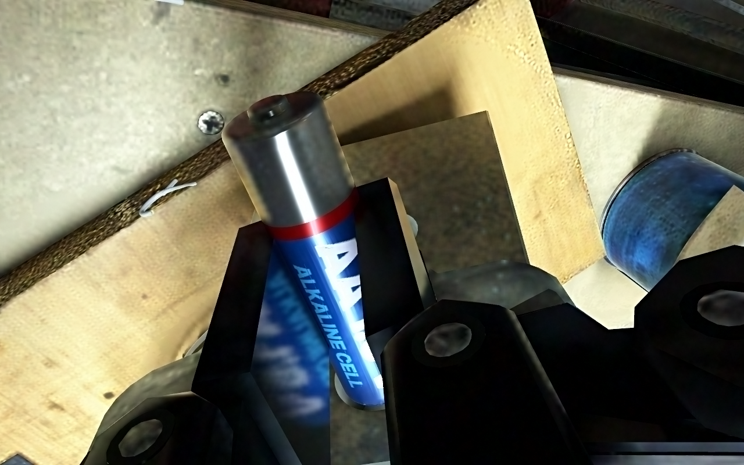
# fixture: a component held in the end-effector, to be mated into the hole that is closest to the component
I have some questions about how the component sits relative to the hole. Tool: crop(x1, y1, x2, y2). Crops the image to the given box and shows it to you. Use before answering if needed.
crop(200, 65, 600, 465)
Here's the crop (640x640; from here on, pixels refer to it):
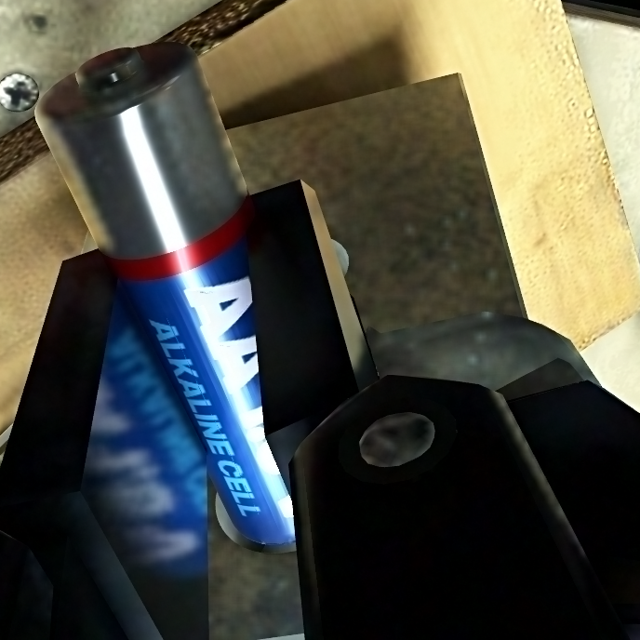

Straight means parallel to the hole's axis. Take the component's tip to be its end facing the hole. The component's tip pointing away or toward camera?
toward

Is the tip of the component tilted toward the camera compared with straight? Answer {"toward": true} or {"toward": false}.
{"toward": true}

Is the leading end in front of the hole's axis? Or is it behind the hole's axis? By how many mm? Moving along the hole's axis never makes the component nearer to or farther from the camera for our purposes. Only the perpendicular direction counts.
8.7 mm in front

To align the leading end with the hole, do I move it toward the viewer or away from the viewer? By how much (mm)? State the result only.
8.7 mm away

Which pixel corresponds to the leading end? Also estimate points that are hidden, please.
(293, 496)

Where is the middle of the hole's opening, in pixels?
(287, 487)

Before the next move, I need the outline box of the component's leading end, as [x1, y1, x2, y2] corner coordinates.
[231, 448, 356, 549]

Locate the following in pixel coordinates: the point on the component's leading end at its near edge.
(313, 540)

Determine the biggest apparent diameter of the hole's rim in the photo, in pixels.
152

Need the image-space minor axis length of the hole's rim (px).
117

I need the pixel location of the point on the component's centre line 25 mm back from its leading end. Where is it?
(213, 310)

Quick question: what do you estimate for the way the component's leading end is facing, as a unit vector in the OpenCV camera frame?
[0.31, 0.81, 0.50]

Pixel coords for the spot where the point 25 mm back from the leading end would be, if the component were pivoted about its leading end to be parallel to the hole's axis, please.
(218, 327)

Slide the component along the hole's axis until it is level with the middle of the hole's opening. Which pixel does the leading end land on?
(313, 541)
